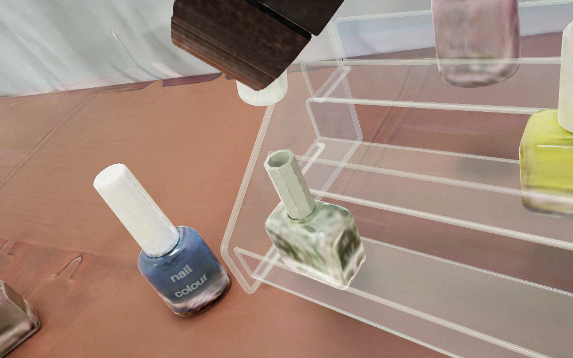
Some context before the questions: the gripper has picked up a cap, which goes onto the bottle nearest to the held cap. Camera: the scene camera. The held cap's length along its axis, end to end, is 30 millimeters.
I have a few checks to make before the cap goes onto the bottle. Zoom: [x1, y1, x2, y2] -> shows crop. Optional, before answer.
[180, 30, 340, 190]
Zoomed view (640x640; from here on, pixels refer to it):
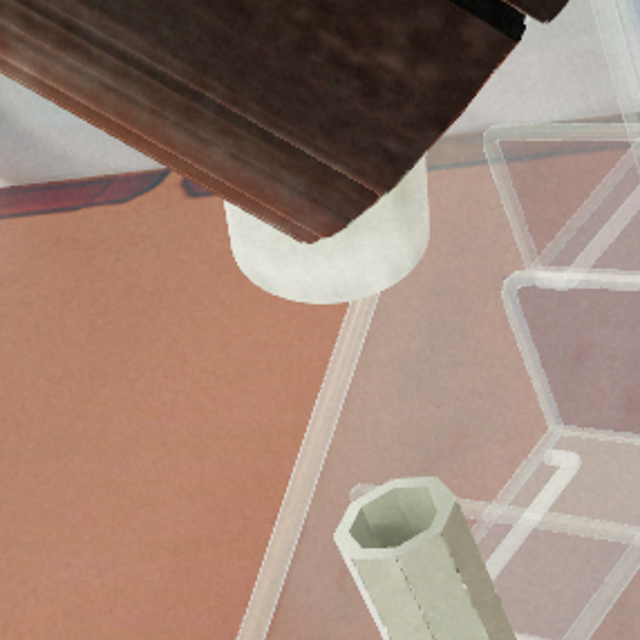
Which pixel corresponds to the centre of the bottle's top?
(394, 517)
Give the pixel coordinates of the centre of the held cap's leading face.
(330, 233)
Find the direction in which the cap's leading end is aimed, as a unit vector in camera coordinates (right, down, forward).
[0.04, 0.59, 0.80]
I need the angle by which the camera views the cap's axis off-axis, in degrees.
48°
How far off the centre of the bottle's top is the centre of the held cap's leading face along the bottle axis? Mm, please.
30.7 mm
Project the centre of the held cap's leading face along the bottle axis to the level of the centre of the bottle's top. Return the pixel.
(451, 515)
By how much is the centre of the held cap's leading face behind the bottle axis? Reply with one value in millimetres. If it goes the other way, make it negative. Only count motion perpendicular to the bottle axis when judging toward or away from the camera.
-3.6
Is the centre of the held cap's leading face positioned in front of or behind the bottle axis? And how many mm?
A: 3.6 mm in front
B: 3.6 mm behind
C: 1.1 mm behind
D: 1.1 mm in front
A
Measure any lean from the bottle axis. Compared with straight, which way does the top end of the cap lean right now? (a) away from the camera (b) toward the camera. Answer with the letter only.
b
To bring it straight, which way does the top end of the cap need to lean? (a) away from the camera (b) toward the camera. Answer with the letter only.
a
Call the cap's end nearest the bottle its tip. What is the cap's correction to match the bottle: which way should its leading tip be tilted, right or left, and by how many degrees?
Right, 13 degrees
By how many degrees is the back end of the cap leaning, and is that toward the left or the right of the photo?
13°, toward the right.
